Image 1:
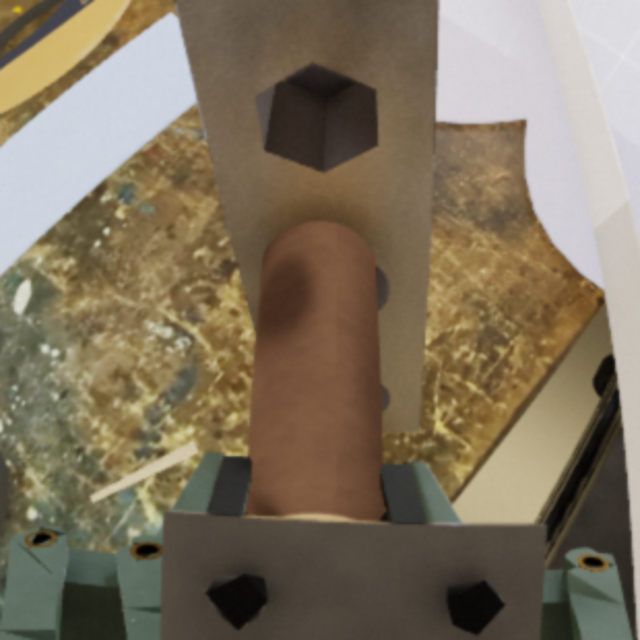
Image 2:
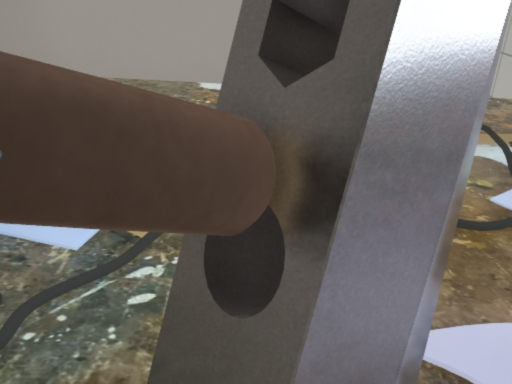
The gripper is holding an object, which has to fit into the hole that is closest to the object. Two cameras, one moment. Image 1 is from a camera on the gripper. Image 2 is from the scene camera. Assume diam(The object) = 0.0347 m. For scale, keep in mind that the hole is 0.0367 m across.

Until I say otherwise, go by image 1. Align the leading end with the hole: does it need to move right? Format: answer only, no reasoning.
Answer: yes

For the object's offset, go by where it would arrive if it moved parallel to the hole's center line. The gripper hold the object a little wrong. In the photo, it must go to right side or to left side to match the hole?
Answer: Right side

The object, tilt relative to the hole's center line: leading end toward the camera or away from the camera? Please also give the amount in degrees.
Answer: toward, 1°

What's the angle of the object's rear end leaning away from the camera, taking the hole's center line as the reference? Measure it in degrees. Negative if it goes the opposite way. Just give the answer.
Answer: 1

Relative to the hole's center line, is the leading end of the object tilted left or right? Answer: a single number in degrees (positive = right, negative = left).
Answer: -1

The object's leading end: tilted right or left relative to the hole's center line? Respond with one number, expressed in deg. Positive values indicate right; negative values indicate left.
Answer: -1

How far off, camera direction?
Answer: 22.3 mm too close to the camera.

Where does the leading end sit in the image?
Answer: (319, 255)

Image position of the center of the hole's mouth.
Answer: (335, 290)

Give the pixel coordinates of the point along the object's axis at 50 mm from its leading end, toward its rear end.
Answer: (316, 393)

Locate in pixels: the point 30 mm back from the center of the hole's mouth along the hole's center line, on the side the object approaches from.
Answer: (334, 362)

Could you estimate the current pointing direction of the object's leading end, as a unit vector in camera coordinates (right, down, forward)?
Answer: [-0.01, -0.82, 0.57]

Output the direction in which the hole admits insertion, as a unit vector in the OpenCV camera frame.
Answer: [0.00, -0.81, 0.59]

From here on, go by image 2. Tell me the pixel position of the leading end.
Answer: (239, 177)

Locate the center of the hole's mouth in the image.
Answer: (240, 255)

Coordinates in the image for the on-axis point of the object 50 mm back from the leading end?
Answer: (74, 150)

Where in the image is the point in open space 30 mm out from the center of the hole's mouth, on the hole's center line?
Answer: (154, 250)

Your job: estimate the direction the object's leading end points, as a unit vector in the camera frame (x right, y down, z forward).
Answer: [0.73, 0.10, 0.68]

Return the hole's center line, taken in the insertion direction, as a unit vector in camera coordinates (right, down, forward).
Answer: [0.73, 0.13, 0.67]

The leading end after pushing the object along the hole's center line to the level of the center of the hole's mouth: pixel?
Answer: (252, 179)

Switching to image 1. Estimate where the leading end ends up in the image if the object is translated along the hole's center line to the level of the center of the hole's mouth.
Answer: (319, 243)

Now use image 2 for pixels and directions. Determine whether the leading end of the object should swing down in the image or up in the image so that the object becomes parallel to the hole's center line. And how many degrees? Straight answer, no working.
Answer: down, 2°

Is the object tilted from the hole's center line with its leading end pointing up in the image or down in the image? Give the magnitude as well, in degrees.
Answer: up, 2°
